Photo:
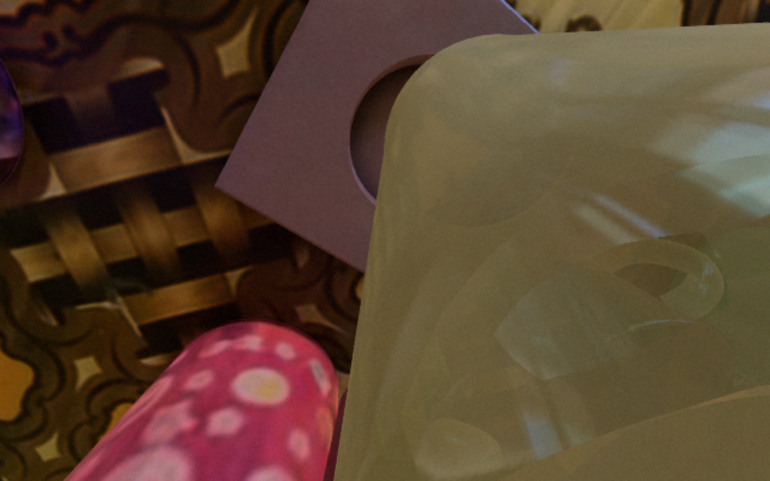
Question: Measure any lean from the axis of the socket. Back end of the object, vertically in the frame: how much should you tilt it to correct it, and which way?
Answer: 12.3°, up
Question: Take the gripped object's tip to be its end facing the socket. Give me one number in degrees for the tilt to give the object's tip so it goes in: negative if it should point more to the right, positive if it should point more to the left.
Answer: +7.1°
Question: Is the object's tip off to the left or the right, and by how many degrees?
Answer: The right, 7.1°
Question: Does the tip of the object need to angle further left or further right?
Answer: Further left
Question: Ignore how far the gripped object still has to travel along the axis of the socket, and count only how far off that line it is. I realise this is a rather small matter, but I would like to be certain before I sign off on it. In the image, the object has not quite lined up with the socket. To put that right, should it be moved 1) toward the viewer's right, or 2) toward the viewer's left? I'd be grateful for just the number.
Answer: 2
